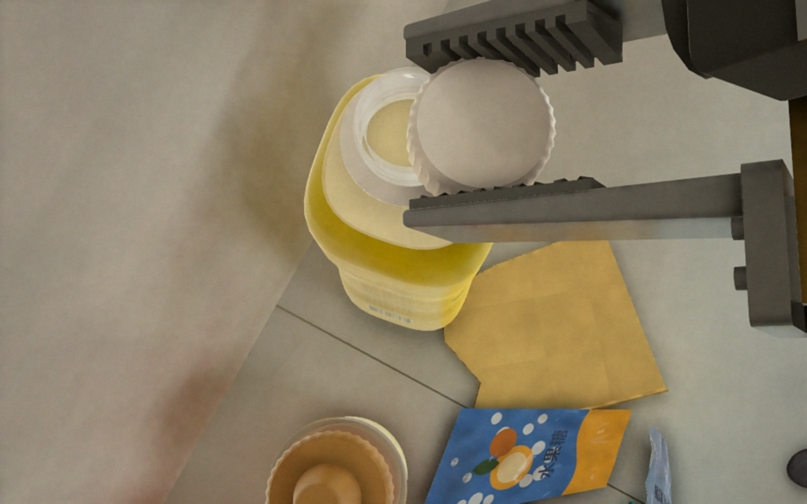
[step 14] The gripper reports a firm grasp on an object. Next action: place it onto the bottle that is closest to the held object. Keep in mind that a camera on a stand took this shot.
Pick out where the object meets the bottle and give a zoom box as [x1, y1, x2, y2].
[220, 0, 670, 450]
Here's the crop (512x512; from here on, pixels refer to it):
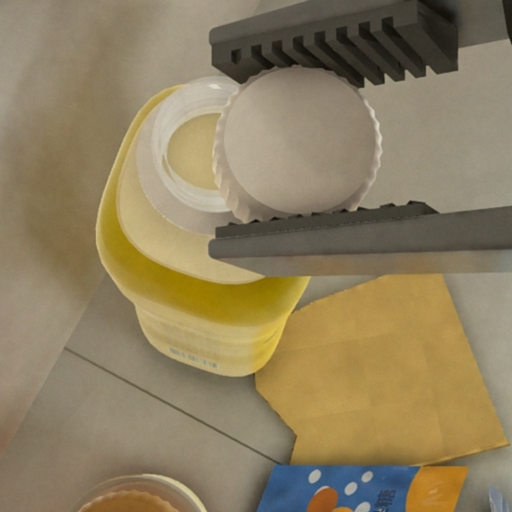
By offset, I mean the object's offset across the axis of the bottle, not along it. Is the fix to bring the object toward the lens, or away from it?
Away from the lens, 5.6 mm.
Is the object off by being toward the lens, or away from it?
Toward the lens, 5.6 mm.
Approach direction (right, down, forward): [0.01, 0.18, 0.98]
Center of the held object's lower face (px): (290, 164)
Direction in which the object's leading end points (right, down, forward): [-0.03, 0.16, 0.99]
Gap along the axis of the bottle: 4.4 mm
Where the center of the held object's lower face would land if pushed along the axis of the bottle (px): (289, 170)
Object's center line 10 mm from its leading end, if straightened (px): (294, 148)
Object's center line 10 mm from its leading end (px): (296, 148)
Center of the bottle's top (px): (216, 136)
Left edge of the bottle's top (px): (153, 129)
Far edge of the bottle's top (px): (223, 75)
